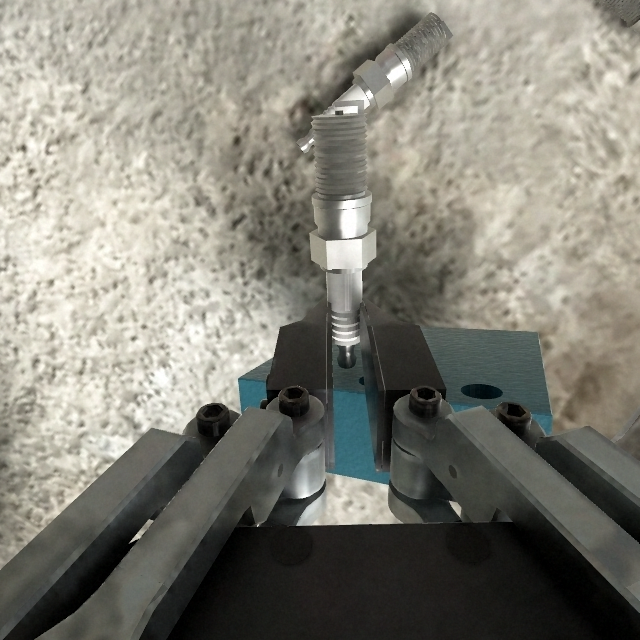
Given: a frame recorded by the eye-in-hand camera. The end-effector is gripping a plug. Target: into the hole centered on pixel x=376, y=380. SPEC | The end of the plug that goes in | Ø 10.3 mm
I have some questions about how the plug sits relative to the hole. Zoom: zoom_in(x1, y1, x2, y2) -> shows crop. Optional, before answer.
zoom_in(240, 250, 410, 420)
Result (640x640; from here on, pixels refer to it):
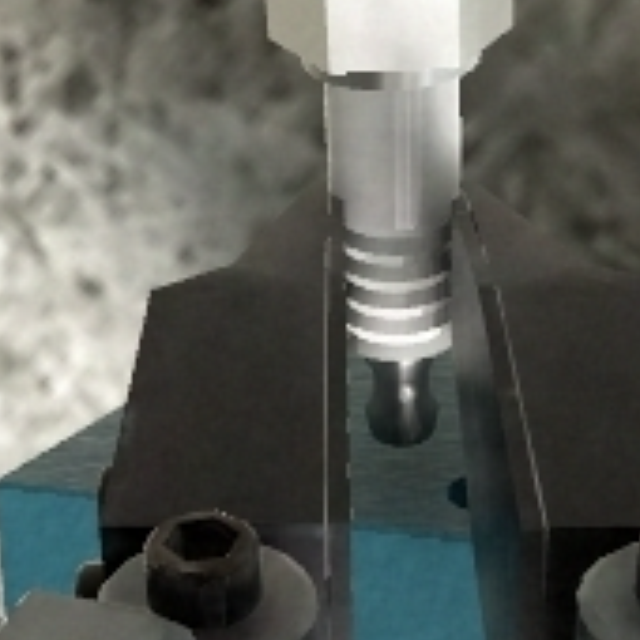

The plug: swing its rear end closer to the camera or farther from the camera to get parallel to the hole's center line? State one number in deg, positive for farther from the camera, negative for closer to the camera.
15

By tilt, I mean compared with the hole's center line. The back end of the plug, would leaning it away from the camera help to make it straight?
Yes

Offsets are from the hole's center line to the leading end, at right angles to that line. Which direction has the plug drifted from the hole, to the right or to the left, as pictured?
It has drifted to the left.

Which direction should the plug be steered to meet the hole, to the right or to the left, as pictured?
It should be steered to the right.

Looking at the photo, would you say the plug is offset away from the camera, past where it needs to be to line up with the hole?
Yes

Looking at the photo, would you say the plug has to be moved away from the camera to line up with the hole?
No

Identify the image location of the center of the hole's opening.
(513,491)

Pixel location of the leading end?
(402,428)

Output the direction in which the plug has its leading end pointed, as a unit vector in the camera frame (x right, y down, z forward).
[0.06, 0.88, 0.47]

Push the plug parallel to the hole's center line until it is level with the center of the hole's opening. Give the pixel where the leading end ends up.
(403,463)
